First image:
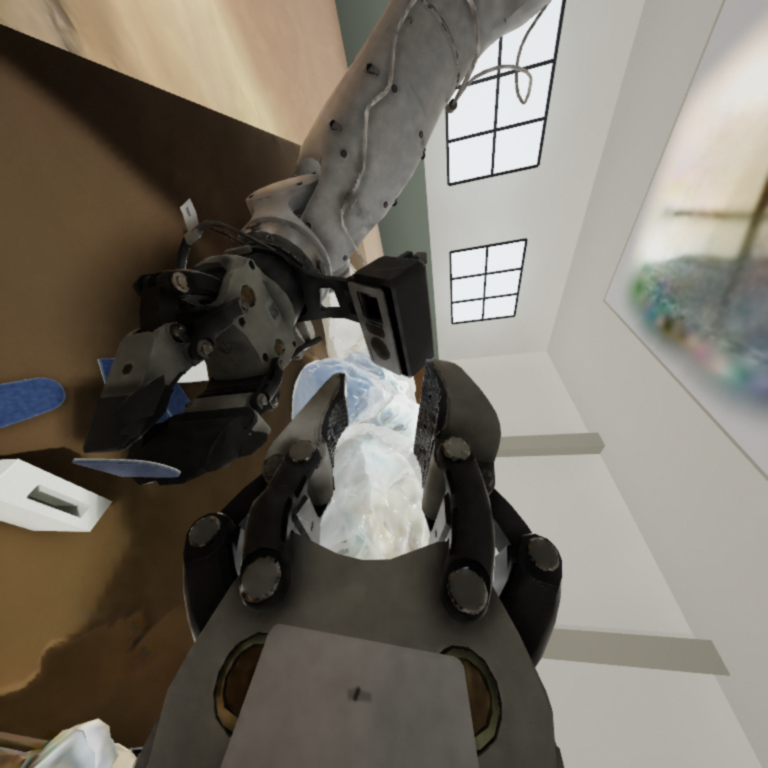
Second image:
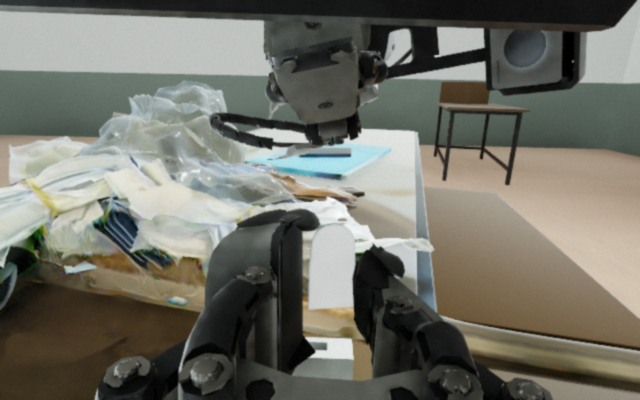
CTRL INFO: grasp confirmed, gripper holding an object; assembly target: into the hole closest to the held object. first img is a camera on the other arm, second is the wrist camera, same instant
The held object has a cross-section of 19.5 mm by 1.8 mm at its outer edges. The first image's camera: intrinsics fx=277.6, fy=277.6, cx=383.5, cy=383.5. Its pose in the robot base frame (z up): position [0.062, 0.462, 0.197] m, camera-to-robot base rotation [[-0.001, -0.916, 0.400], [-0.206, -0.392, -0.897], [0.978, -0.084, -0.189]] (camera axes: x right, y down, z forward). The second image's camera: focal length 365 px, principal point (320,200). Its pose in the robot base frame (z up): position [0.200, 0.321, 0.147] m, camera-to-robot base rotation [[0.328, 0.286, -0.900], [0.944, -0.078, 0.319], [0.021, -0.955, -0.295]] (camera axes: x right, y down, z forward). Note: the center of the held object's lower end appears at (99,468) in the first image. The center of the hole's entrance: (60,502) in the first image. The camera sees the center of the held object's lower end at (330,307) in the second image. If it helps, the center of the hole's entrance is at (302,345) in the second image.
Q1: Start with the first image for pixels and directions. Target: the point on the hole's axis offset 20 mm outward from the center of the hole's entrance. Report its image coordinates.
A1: (96,501)
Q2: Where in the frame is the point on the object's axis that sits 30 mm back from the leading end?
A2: (157,469)
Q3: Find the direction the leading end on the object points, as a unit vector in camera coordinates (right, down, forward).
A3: [-0.97, 0.05, 0.22]
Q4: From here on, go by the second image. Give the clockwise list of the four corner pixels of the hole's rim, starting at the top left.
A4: (278,340), (327,342), (327,350), (276,348)
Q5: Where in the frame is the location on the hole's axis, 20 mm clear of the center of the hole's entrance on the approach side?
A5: (302,308)
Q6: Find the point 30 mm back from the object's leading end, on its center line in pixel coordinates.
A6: (333,240)
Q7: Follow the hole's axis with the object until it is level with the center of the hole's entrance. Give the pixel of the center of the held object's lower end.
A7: (329,360)
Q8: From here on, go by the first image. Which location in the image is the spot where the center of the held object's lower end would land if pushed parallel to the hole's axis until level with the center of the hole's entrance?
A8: (49,469)
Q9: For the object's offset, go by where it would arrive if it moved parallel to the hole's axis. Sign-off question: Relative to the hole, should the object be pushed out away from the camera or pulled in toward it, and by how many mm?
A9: Out away from the camera, 7.4 mm
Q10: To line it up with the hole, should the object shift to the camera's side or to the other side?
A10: the other side
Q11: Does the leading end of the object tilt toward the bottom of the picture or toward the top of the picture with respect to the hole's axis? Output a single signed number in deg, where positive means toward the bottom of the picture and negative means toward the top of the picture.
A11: -2
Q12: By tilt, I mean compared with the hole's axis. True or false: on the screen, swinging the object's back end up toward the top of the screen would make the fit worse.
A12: False
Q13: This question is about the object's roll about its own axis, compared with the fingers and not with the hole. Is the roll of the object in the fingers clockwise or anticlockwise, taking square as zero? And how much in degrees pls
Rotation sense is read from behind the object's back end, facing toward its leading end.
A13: anticlockwise, 11°
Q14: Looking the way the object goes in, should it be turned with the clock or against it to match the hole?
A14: With it
